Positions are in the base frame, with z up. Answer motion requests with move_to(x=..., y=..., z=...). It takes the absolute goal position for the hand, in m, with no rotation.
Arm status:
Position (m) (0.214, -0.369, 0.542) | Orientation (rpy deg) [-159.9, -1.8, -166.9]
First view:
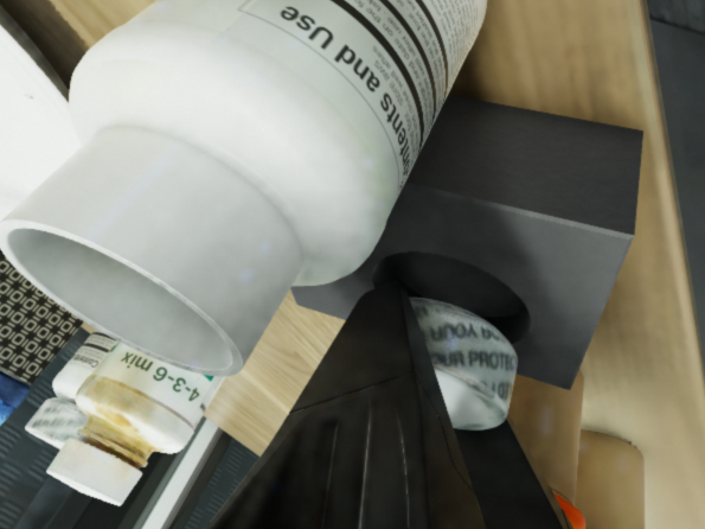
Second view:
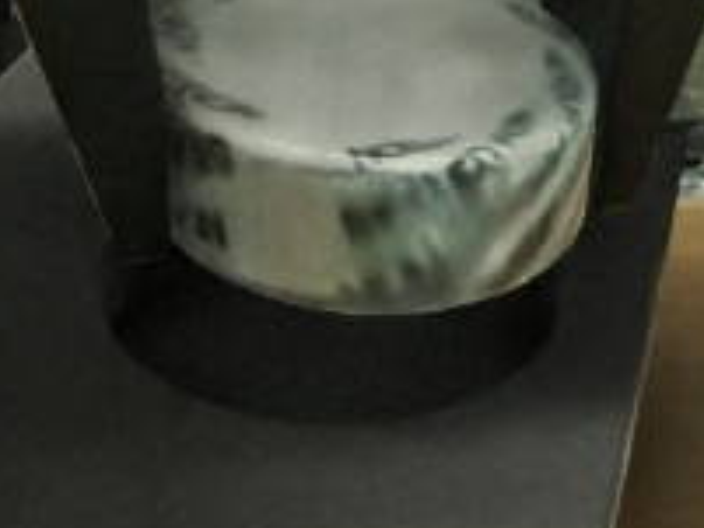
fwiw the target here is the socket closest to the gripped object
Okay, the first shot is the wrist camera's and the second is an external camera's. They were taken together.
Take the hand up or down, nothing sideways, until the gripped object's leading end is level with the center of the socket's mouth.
move_to(x=0.214, y=-0.369, z=0.534)
